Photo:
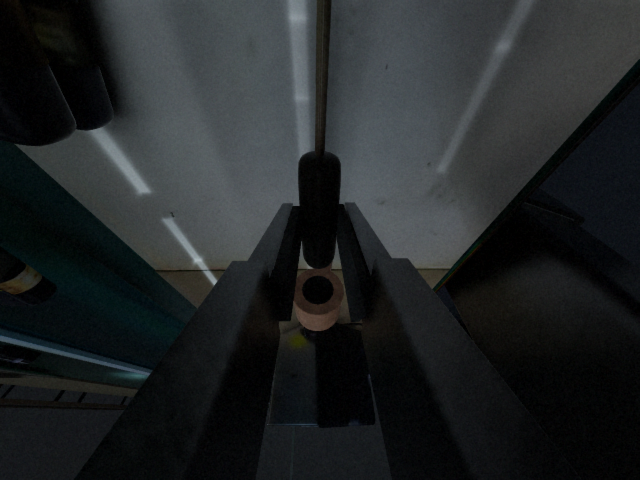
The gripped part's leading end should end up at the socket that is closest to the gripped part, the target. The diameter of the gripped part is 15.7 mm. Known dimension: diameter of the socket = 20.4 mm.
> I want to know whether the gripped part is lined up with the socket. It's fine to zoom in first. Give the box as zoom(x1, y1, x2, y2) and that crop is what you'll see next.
zoom(220, 170, 460, 410)
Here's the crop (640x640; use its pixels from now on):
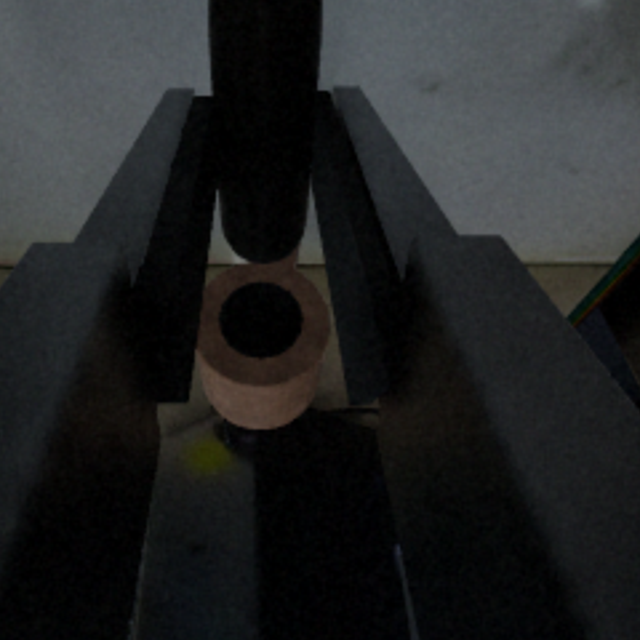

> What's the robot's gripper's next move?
Shift the gripped part 6.7 mm further from the camera. Then push it straight in.
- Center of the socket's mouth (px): (261, 318)
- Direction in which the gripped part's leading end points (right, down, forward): [-0.01, 0.66, 0.75]
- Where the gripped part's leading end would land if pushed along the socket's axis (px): (262, 341)
